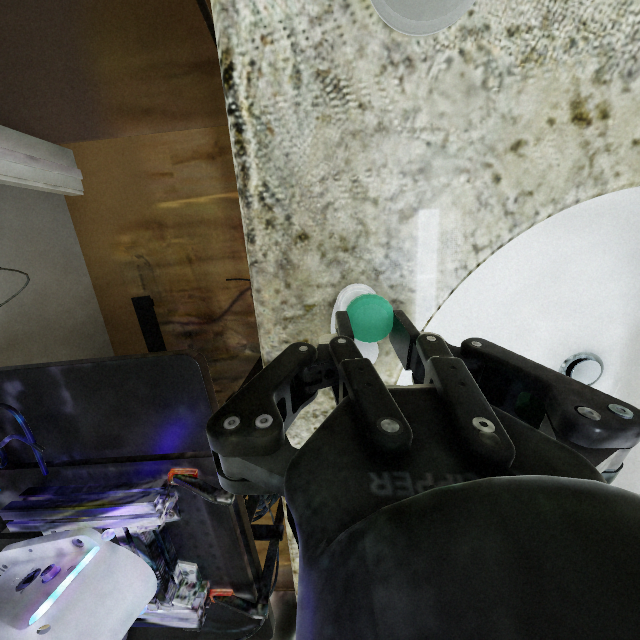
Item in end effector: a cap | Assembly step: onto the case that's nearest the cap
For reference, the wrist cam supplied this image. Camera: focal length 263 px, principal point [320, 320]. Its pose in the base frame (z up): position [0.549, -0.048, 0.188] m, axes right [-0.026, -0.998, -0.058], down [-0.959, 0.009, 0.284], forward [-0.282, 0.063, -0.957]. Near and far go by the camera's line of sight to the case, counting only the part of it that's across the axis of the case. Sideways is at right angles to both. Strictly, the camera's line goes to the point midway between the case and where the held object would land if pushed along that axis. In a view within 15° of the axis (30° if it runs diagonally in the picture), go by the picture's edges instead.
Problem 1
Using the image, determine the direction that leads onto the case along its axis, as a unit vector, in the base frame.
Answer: [0.00, 0.00, -1.00]
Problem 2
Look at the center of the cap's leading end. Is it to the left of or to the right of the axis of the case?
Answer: Right
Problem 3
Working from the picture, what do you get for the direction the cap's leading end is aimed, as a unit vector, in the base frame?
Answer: [-0.02, 0.01, -1.00]
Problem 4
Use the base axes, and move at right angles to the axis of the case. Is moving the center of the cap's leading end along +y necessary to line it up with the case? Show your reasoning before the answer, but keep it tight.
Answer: Move right ≈ -3.9 mm, along [0.36, -0.93, 0.00]
Move to the far side ≈ -6.7 mm, along [-0.93, -0.36, 0.00]
y: -3.9 × -0.93 + -6.7 × -0.36 = 6.0 mm
Answer: Yes
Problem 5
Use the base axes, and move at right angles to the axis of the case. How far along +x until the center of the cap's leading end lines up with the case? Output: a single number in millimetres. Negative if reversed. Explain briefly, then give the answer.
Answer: Move right ≈ -3.9 mm, along [0.36, -0.93, 0.00]
Move to the far side ≈ -6.7 mm, along [-0.93, -0.36, 0.00]
x: -3.9 × 0.36 + -6.7 × -0.93 = 4.8 mm
Answer: 4.8
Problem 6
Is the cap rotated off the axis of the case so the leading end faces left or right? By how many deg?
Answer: 1° left
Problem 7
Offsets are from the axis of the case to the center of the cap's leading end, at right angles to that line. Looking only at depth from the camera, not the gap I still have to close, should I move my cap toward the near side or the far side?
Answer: Toward the near side.
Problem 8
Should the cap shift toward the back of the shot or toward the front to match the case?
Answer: Toward the front
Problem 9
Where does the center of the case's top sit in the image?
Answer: [358, 307]
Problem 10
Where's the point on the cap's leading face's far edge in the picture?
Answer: [376, 338]
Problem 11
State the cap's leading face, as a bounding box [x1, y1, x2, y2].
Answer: [343, 292, 393, 340]
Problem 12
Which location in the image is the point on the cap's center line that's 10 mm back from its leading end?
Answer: [370, 321]
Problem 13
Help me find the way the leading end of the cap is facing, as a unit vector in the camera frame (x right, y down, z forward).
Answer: [0.05, -0.27, 0.96]
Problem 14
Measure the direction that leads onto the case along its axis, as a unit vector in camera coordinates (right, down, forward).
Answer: [0.06, -0.28, 0.96]
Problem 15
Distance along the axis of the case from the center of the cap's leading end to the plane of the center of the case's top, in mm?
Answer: Can't tell exactly from nearly end-on: roughly 0 to 17 mm. A look from the side would help.
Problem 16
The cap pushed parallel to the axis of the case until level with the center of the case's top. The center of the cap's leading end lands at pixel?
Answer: [367, 314]
